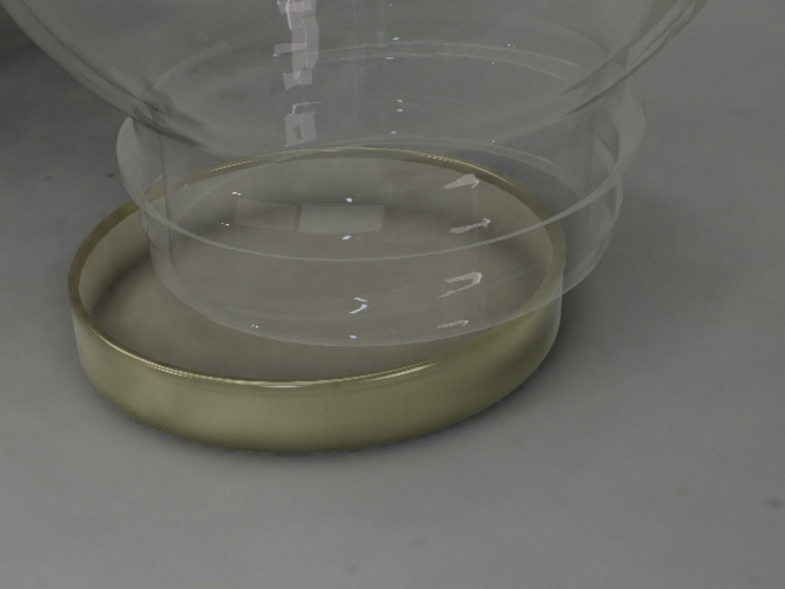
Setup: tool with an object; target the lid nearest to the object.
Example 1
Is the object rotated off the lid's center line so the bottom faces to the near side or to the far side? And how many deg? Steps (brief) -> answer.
Bottom at [373, 233]
20 mm back along its center line: [371, 85]
If it were straight, that would be at [370, 85]
The difference has a component of 0.6 px to the far side
At about 3.25 px/mm, that's 0.6 / 3.25 = 0.2 mm
Its back end leans asin(0.2 / 20) = 1° that way, so its bottom points to the near side
So: Near side, 1°
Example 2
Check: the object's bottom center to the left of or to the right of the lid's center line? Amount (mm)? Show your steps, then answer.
Bottom at [373, 233], lid at [308, 250]
Gap along the axis ≈ 3.7 mm
Pushed straight in, it lands at [374, 258]
Its miss has a component of 65.5 px right
Scale that way ≈ 7.65 px/mm
Offset = 65.5 / 7.65 = 8.6 mm
So: Right, 8.6 mm
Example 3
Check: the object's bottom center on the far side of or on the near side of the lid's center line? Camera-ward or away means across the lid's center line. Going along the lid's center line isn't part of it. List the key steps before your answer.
Bottom at [373, 233], lid at [308, 250]
Gap along the axis ≈ 3.7 mm
Pushed straight in, it lands at [374, 258]
Its miss has a component of 12.4 px to the near side
Scale that way ≈ 3.62 px/mm
Offset = 12.4 / 3.62 = 3.4 mm
So: Near side
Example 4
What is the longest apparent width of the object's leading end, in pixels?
462 px
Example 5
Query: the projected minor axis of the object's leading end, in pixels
210 px
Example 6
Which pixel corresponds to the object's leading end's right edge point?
[609, 216]
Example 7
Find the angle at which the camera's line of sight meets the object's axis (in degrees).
63°
